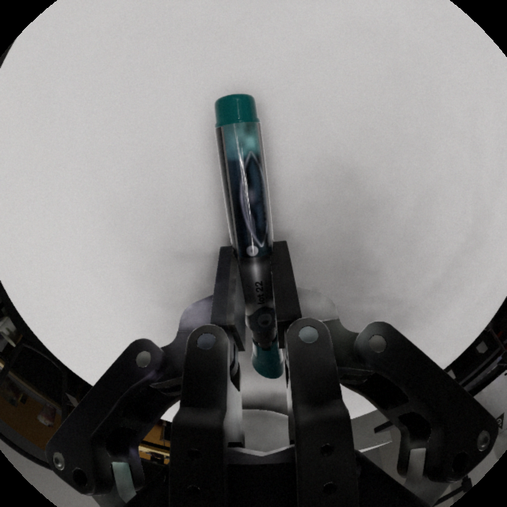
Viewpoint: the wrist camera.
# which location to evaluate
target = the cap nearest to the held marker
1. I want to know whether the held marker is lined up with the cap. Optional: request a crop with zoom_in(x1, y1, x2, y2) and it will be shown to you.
zoom_in(220, 310, 320, 410)
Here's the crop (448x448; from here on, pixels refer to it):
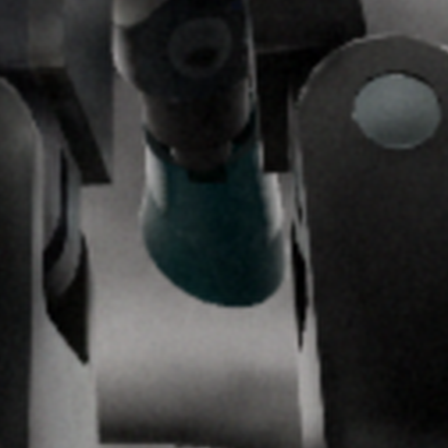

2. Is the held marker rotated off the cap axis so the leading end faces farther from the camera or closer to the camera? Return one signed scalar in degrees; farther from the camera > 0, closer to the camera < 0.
-3.0

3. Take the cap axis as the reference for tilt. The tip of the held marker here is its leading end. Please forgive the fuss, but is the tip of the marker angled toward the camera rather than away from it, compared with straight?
Yes

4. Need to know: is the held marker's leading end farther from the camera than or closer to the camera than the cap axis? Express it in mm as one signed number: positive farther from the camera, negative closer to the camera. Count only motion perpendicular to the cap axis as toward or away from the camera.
-10

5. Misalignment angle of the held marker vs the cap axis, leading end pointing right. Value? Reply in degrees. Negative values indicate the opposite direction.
-1.4

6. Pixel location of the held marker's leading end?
(211,176)

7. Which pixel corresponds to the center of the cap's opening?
(204,121)

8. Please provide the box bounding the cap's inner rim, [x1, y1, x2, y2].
[153, 82, 255, 162]

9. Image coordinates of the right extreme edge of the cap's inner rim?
(255,112)

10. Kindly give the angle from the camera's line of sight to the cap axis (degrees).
37.6

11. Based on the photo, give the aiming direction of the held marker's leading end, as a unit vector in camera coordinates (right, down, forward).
[0.11, 0.88, 0.46]

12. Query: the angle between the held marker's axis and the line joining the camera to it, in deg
37.4

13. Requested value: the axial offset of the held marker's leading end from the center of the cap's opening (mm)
1

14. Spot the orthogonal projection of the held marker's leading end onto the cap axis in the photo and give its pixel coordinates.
(203,117)

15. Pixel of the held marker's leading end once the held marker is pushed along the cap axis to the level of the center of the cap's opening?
(212,179)

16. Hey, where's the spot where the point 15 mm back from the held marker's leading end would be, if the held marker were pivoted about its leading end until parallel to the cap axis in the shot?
(200,105)
